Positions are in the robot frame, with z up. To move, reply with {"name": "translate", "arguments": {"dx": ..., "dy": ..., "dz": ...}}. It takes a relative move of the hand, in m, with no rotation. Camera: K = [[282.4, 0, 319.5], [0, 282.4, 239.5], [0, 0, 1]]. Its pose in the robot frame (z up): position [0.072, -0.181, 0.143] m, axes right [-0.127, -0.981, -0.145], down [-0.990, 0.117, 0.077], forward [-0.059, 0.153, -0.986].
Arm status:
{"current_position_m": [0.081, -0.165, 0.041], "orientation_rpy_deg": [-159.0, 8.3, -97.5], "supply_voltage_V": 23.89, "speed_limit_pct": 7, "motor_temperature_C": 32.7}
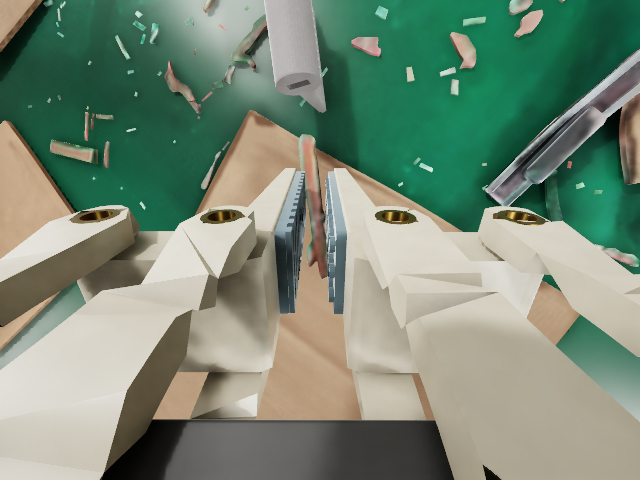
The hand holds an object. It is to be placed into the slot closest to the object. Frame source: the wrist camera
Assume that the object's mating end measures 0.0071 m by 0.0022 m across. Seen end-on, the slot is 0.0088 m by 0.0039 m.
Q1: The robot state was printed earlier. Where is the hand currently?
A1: [0.081, -0.165, 0.041]

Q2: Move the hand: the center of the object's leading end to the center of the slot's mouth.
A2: {"name": "translate", "arguments": {"dx": 0.018, "dy": 0.000, "dz": 0.004}}
